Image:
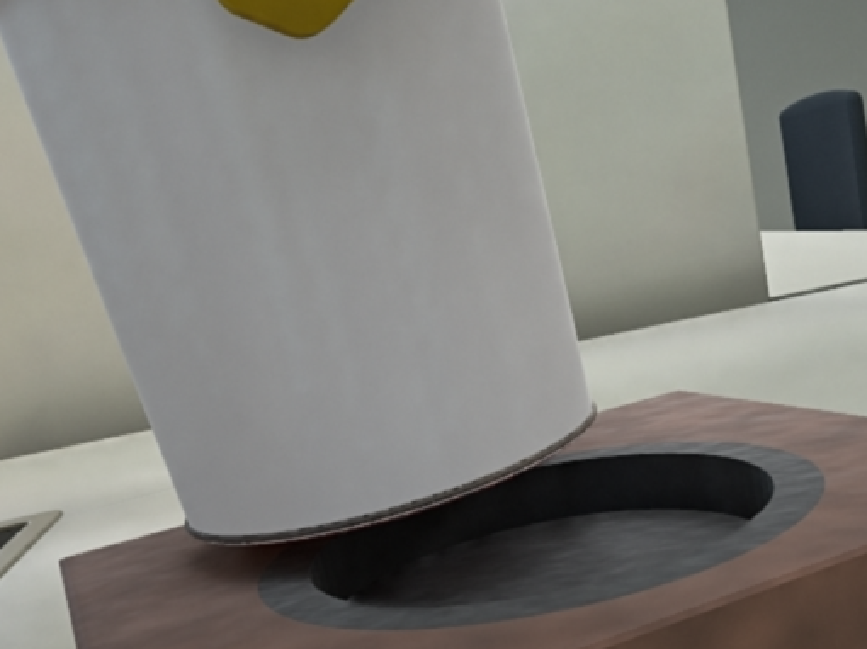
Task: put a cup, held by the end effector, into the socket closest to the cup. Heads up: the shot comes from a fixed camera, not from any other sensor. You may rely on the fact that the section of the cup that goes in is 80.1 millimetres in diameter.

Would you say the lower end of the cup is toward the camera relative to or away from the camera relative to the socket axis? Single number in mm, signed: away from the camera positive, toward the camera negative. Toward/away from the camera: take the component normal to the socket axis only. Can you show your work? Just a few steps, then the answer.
Lower end at x=397, y=468, socket at x=541, y=517
Gap along the axis ≈ 8.4 mm
Pushed straight in, it lands at x=406, y=509
Its miss has a component of 35.9 px away from the camera
Scale that way ≈ 1.34 px/mm
Offset = 35.9 / 1.34 = 26.8 mm
=> 26.8
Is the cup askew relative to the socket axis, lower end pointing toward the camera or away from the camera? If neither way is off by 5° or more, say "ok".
ok
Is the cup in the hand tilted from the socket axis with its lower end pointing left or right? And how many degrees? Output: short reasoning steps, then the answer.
Lower end at x=397, y=468
50 mm back along its center line: x=319, y=210
If it were straight, that would be at x=339, y=206
The difference has a component of 19.8 px left
At about 5.55 px/mm, that's 19.8 / 5.55 = 3.6 mm
Its tail end leans asin(3.6 / 50) = 4° that way, so its lower end points right
=> 4° right
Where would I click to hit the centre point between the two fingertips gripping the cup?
x=252, y=34
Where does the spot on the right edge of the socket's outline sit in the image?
x=764, y=470
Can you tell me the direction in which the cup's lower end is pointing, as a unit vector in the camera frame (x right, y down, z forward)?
[0.24, 0.94, 0.25]
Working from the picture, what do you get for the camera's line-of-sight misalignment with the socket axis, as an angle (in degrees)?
75
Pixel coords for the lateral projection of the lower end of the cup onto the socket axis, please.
x=532, y=471
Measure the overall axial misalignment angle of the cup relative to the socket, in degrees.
4
